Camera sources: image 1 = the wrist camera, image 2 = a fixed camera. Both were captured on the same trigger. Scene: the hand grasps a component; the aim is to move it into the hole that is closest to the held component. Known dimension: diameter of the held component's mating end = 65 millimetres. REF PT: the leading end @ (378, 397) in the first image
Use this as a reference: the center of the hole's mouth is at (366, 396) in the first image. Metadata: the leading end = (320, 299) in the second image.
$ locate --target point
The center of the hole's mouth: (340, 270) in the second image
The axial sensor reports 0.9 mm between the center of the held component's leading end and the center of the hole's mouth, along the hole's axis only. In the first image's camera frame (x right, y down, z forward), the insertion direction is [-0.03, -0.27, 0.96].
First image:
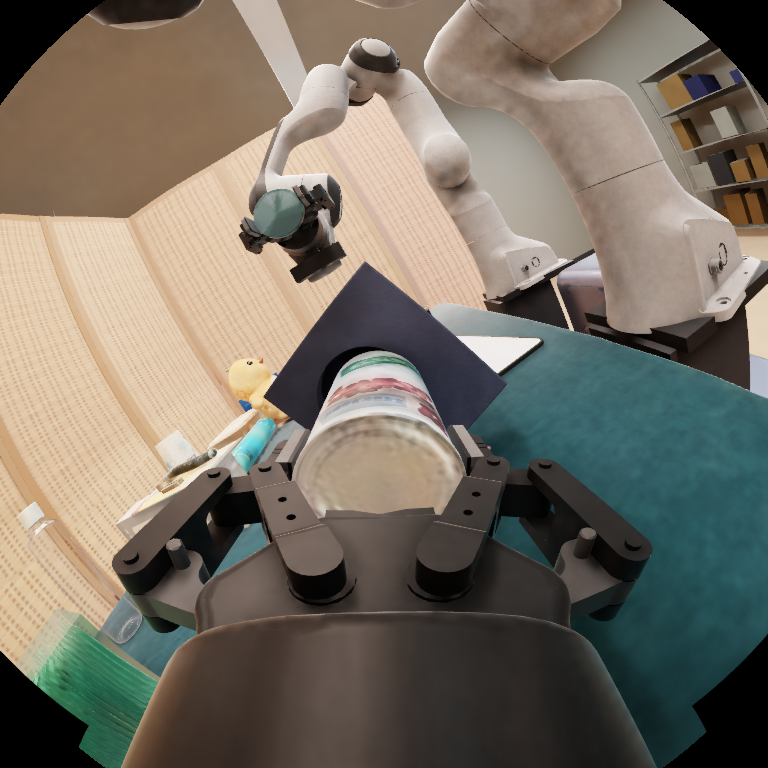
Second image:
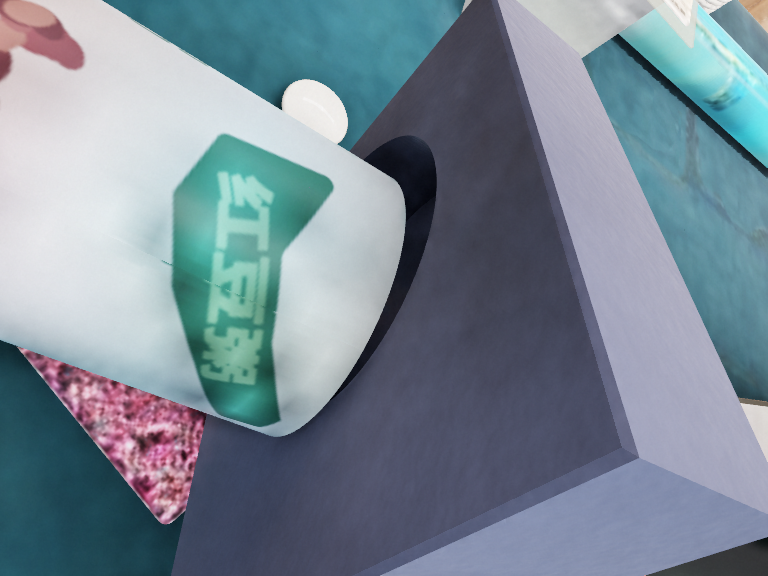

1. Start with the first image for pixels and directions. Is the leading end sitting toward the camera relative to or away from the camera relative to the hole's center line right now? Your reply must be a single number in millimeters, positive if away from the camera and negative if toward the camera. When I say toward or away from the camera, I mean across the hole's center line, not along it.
0.2
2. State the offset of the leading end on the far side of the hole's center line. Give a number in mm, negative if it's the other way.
0.2
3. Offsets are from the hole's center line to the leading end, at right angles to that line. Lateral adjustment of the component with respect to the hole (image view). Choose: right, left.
Left
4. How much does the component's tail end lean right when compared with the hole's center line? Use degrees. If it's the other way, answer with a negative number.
-1
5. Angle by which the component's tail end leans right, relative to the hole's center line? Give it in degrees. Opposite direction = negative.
-1
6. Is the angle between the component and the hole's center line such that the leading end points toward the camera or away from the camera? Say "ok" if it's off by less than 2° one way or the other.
ok
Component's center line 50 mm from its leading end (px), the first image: (379, 426)
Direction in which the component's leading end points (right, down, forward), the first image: [-0.02, -0.28, 0.96]
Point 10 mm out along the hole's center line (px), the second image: (303, 251)
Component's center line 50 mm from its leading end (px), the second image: (105, 198)
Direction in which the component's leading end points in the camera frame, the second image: [0.81, 0.41, 0.42]
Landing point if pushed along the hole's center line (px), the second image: (324, 301)
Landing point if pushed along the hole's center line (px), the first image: (378, 396)
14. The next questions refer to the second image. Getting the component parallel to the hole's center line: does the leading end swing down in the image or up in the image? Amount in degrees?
Up, 1°
